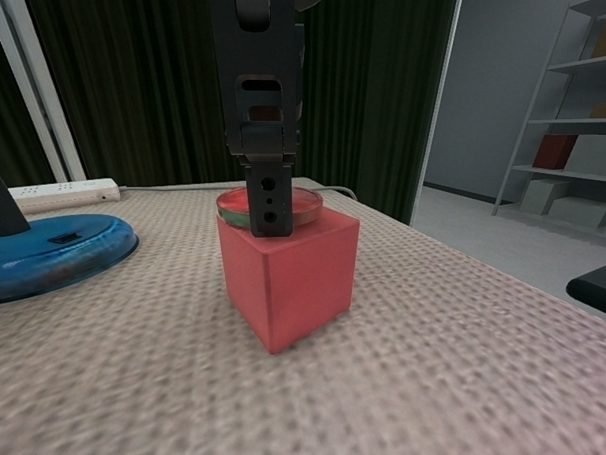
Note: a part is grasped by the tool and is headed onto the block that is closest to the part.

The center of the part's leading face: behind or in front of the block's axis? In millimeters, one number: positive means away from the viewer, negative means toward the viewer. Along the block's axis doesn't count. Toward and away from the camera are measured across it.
9
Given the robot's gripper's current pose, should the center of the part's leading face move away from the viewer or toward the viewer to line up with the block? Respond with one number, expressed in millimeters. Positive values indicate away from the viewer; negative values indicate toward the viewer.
-9
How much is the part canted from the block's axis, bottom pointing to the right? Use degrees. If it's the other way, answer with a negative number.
-1
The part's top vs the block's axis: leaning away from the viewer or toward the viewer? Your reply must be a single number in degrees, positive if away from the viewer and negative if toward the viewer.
0
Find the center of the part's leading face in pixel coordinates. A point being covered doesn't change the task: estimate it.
(271, 208)
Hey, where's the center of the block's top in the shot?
(285, 215)
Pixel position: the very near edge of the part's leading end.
(270, 228)
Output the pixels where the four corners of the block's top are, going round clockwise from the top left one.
(212, 212), (297, 195), (363, 218), (263, 252)
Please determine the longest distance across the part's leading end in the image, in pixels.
105 px
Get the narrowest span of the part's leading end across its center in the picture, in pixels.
34 px
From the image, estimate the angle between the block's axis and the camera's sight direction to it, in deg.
70°
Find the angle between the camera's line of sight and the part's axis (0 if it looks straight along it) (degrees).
71°
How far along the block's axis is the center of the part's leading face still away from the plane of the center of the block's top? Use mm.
2 mm
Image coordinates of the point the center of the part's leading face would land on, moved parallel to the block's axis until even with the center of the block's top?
(271, 211)
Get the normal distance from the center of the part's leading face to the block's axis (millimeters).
13 mm
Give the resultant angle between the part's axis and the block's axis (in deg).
1°
